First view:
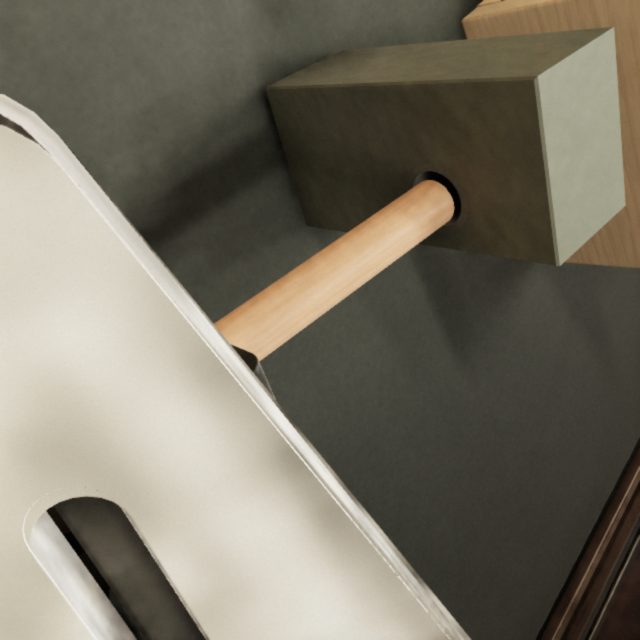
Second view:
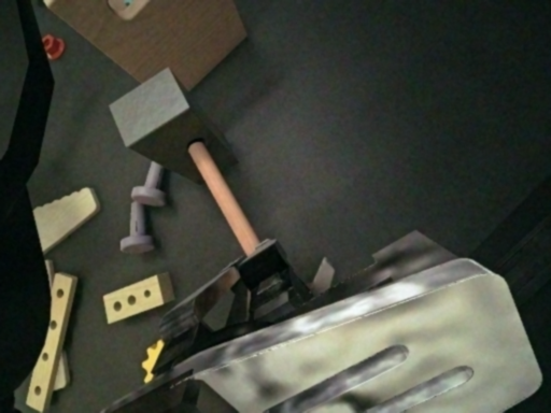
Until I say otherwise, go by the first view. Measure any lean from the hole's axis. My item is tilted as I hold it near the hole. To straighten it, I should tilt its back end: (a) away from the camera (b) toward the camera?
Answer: b
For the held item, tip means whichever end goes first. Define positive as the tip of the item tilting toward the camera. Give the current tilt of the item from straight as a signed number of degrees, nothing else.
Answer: 3
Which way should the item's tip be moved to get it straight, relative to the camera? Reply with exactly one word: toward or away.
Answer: away
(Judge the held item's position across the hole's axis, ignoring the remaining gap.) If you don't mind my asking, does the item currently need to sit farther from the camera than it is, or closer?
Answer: farther
